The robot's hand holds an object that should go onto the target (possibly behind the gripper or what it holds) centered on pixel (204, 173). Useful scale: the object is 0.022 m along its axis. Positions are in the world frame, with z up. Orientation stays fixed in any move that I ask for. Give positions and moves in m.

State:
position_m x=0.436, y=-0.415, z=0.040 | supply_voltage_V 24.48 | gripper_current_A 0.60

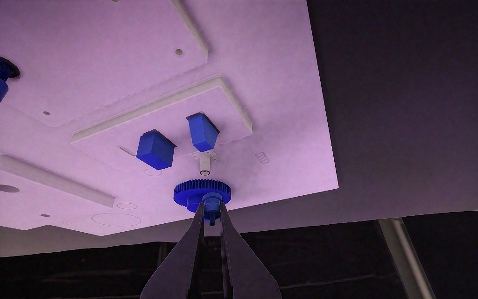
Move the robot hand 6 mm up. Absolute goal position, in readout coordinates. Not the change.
x=0.436, y=-0.415, z=0.046
